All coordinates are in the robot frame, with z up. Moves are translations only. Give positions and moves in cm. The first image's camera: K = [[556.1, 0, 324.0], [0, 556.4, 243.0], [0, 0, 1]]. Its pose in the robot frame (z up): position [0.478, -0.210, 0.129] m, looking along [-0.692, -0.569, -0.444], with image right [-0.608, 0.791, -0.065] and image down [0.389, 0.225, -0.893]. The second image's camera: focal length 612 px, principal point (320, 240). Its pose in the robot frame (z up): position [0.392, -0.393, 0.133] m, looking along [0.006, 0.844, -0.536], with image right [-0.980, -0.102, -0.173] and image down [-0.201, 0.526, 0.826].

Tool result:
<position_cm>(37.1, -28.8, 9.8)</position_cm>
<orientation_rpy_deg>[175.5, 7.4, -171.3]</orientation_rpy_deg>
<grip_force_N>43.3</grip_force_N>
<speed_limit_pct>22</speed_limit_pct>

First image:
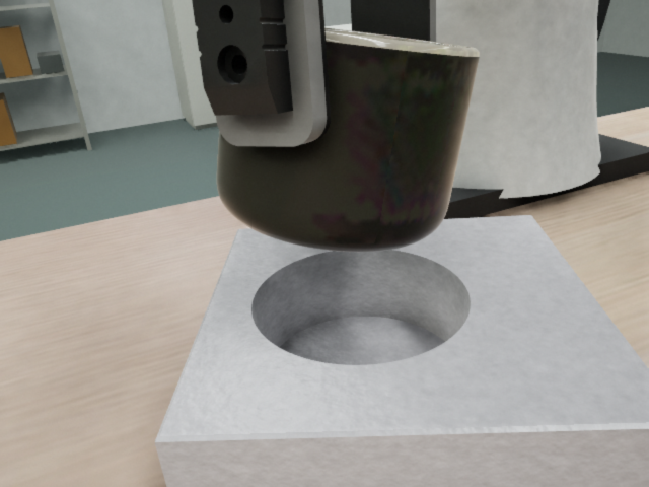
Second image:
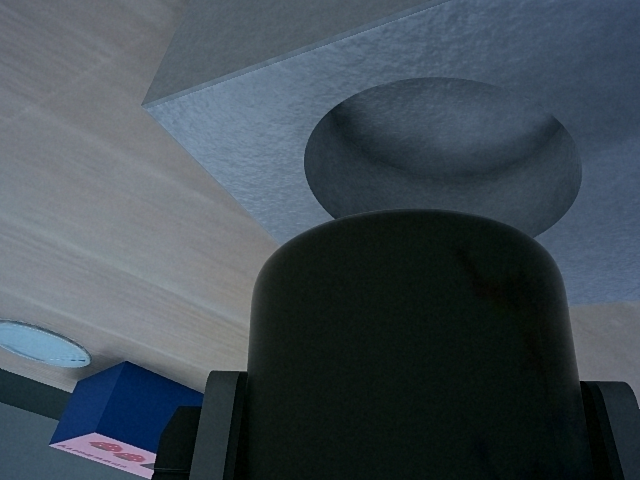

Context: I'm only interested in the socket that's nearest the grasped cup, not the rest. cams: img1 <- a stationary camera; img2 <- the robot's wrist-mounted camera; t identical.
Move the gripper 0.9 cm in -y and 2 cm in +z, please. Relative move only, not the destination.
(0.0, -0.9, 2.0)

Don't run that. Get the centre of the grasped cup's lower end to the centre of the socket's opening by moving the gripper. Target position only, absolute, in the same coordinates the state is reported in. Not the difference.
(36.5, -28.4, 7.2)
